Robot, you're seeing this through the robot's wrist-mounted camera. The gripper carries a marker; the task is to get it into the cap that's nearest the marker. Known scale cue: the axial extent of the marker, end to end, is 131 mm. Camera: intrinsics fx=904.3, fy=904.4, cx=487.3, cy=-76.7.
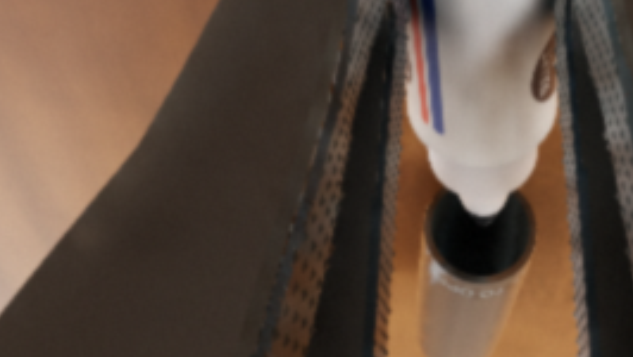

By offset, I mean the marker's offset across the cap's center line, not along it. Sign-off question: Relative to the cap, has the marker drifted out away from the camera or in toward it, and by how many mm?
In toward the camera, 2 mm

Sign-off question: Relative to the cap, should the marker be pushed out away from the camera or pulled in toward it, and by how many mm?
Out away from the camera, 2 mm

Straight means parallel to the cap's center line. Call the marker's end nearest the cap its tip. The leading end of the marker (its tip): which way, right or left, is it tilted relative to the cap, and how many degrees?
Right, 6°

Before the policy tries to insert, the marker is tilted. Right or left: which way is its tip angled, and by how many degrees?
Right, 6 degrees
